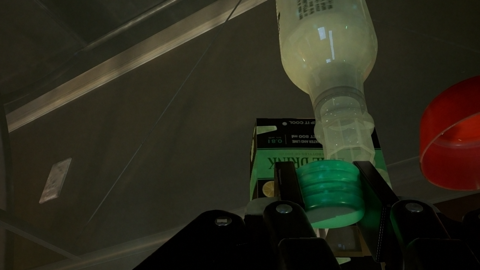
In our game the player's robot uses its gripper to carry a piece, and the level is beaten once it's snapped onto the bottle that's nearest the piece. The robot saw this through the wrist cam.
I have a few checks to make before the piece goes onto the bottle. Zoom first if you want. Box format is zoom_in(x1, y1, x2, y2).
zoom_in(230, 100, 390, 260)
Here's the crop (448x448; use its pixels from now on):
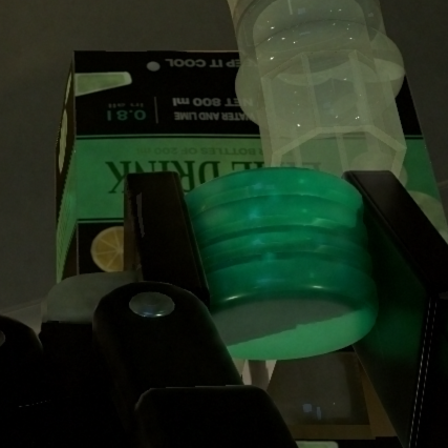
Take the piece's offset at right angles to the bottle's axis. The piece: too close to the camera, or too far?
Too close
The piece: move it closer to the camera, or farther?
Farther
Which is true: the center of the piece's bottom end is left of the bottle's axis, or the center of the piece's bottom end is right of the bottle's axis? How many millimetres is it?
10.3 mm left
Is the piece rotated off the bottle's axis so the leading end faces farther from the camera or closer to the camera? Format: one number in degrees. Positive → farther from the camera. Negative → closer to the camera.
-8
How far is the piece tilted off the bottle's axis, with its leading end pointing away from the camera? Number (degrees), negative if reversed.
-8
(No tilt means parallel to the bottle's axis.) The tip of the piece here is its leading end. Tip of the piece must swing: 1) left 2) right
1
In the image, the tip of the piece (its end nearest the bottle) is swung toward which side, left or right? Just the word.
right
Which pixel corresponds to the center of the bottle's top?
[335, 166]
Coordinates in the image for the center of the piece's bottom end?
[266, 207]
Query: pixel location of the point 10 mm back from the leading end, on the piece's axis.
[274, 276]
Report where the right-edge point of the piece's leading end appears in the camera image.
[363, 197]
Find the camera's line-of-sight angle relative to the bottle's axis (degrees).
55
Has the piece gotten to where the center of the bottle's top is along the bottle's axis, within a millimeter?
No
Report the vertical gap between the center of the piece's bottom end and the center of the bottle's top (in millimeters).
10.7
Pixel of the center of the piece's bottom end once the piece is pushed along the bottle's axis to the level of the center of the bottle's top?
[257, 145]
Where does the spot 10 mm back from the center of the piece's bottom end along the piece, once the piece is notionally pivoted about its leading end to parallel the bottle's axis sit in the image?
[275, 271]
